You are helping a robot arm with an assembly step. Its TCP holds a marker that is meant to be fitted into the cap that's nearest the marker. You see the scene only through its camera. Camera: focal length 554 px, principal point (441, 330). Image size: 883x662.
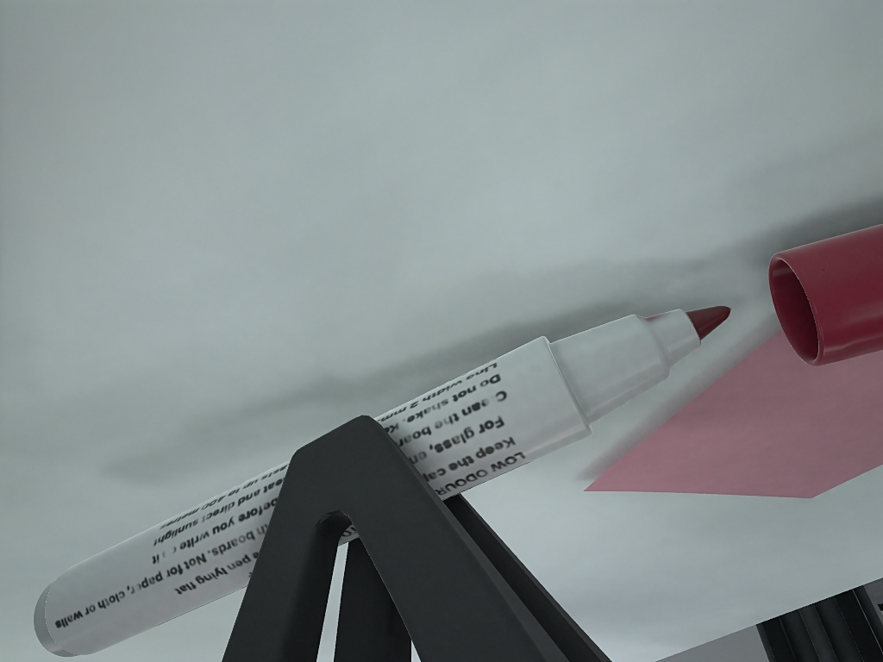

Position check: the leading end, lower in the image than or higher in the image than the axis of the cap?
Higher
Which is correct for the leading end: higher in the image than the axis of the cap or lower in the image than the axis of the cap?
Higher
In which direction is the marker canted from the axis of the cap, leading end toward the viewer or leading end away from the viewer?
Away
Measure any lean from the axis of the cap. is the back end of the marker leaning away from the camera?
no
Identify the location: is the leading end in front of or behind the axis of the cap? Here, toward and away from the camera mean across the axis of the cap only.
Behind
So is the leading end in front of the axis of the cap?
No
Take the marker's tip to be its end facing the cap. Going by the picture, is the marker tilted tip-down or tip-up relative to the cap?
tip-up
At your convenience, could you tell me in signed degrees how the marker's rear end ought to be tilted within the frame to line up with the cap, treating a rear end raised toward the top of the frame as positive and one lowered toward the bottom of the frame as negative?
+10°
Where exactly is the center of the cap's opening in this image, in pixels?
(792, 310)
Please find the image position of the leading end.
(731, 307)
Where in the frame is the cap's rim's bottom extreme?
(809, 360)
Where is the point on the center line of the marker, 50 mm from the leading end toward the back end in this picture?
(425, 450)
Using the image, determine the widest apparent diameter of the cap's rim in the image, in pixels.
106 px
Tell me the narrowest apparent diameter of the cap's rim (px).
33 px
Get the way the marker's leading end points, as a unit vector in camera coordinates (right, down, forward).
[0.87, -0.45, -0.21]
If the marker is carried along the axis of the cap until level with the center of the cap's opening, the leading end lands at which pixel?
(778, 295)
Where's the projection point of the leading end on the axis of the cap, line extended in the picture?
(742, 323)
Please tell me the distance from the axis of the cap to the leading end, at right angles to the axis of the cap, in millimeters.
4.2 mm
